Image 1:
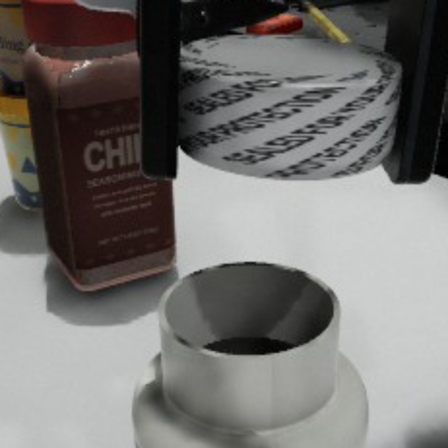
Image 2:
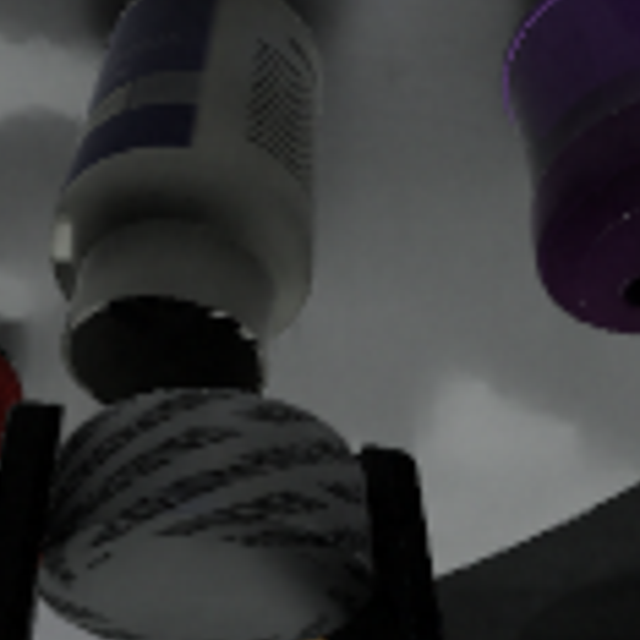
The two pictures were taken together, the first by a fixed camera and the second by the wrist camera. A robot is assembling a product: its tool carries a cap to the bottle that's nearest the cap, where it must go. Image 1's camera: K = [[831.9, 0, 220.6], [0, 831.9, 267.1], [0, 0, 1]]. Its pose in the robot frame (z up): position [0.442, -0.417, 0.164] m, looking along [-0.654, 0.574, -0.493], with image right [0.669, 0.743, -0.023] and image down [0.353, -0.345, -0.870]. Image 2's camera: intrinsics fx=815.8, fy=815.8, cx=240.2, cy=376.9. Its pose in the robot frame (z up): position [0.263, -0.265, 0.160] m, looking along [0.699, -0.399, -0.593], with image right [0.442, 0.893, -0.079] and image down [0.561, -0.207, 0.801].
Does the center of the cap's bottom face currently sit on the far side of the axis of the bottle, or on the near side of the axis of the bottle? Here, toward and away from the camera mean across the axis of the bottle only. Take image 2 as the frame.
Near side
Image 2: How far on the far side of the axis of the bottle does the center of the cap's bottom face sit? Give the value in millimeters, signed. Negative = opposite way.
-12.7
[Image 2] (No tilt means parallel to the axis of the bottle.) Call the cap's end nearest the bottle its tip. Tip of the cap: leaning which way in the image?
Left
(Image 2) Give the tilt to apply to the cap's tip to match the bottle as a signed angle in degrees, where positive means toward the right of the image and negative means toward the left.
+4°
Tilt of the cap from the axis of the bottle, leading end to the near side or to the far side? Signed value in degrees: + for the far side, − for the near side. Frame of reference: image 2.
3
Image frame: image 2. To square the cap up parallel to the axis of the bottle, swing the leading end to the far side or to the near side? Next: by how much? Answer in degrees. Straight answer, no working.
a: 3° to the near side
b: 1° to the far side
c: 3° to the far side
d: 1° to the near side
a
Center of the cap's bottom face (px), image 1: (282, 144)
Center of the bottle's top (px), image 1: (249, 306)
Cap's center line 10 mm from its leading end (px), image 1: (286, 90)
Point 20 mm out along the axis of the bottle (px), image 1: (248, 207)
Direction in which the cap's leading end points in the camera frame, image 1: [-0.04, 0.89, 0.44]
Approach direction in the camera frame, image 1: [0.02, 0.87, 0.49]
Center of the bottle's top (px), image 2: (164, 366)
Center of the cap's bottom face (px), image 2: (208, 478)
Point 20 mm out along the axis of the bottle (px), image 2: (146, 475)
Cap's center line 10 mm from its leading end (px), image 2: (206, 548)
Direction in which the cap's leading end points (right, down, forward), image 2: [0.01, -0.78, 0.62]
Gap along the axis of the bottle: 26.1 mm
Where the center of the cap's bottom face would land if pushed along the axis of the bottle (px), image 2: (226, 324)
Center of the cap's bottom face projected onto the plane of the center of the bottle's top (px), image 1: (280, 268)
